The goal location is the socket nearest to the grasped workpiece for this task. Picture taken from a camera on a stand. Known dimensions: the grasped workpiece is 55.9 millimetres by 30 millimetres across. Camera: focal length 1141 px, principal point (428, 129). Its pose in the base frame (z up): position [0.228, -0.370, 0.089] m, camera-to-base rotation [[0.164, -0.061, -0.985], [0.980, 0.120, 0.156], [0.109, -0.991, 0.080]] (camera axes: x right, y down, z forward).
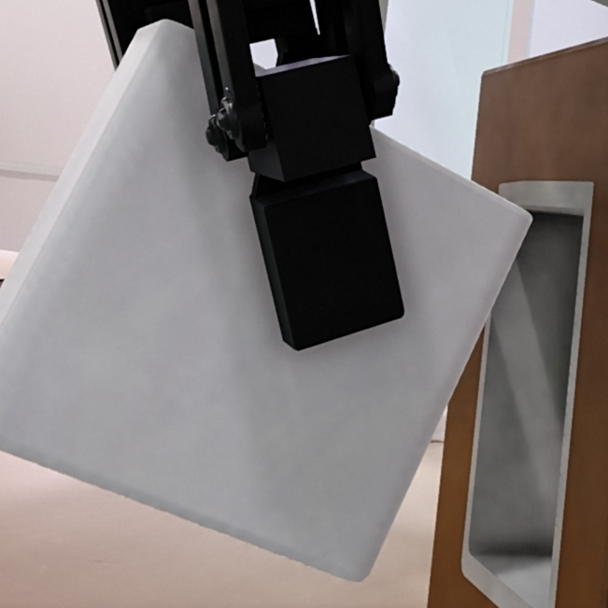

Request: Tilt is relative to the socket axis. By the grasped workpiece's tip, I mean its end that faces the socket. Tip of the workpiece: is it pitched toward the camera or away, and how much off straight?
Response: Away, 8°
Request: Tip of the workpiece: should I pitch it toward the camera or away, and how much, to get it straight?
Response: Toward, 8°
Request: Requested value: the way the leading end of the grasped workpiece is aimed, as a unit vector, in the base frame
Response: [-0.24, 0.91, -0.33]
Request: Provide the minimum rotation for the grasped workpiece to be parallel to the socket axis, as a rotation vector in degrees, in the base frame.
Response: [19, 3, -5]
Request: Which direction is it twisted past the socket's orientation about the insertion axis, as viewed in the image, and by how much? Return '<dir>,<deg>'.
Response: clockwise,3
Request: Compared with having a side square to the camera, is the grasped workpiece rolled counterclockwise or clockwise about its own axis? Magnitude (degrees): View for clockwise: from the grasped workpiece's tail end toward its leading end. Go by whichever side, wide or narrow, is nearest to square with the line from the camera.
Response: 3° clockwise
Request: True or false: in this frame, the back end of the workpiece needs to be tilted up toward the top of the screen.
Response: False
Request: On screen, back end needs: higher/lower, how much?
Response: Lower, 18°
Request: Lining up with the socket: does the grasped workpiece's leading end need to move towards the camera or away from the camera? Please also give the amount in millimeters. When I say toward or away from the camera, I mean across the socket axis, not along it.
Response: 2.5 mm towards
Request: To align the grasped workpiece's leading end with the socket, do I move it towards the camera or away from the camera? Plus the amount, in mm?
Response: 2.5 mm towards
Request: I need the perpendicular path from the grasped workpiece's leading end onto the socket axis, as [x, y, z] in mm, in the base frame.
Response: [2.6, 0.4, -0.6]
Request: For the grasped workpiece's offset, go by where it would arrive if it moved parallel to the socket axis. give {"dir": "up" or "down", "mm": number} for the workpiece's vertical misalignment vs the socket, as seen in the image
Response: {"dir": "up", "mm": 1.0}
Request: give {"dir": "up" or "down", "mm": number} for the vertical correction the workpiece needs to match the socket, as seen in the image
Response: {"dir": "down", "mm": 1.0}
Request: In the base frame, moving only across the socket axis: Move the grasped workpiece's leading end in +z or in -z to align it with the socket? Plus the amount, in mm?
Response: 0.6 mm -z
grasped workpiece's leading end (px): (421, 378)
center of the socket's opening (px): (522, 391)
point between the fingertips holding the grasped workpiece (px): (294, 297)
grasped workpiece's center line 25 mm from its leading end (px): (277, 311)
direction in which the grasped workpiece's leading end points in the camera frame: [0.82, 0.45, 0.35]
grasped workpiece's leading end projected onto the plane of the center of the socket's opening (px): (515, 384)
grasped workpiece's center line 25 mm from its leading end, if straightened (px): (256, 367)
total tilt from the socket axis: 20°
